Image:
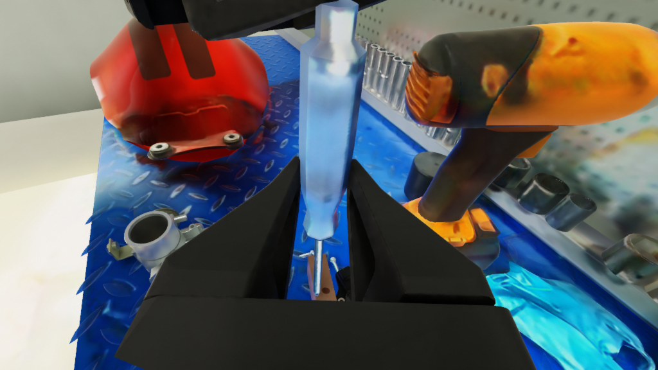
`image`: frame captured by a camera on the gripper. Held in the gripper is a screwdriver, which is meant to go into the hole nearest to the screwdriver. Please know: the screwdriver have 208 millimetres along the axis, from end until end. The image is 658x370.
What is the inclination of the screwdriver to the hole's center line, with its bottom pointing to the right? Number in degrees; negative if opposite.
0
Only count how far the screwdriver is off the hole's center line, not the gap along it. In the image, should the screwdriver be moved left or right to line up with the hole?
Right
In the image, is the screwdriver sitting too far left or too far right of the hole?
Left
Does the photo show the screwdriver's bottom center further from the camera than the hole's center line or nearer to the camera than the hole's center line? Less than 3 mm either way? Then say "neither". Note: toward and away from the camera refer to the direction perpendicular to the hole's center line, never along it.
Nearer
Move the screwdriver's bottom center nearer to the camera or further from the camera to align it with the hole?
Further
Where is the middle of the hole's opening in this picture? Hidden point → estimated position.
(325, 290)
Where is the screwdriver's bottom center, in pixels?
(316, 295)
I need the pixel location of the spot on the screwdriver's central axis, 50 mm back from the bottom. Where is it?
(318, 266)
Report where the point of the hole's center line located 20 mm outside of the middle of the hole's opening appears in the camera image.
(327, 280)
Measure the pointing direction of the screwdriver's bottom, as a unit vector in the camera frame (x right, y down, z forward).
[-0.06, 0.71, 0.70]
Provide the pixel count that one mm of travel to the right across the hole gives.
1.2
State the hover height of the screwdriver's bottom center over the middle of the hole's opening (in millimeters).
0.1 mm
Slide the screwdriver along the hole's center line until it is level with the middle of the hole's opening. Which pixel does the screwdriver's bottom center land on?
(316, 295)
